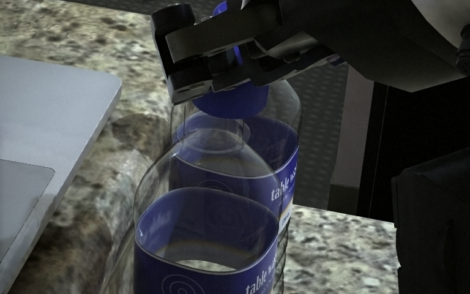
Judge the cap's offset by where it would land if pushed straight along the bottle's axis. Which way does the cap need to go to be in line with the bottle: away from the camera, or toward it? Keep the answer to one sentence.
It needs to go away from the camera.

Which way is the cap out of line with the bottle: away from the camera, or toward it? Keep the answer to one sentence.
It is out of line toward the camera.

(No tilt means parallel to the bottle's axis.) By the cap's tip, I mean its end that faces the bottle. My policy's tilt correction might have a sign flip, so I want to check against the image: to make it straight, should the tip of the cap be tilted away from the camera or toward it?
The tip should be tilted toward the camera.

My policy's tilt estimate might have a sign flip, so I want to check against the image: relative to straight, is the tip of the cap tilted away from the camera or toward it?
The tip is tilted away from the camera.

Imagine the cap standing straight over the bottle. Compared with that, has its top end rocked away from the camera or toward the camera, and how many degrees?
Toward the camera, 4.0 degrees.

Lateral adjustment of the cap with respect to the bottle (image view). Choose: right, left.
Left

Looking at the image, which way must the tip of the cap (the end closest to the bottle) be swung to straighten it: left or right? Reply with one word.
right

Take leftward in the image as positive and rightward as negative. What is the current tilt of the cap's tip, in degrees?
2.3°

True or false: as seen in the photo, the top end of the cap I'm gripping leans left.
False
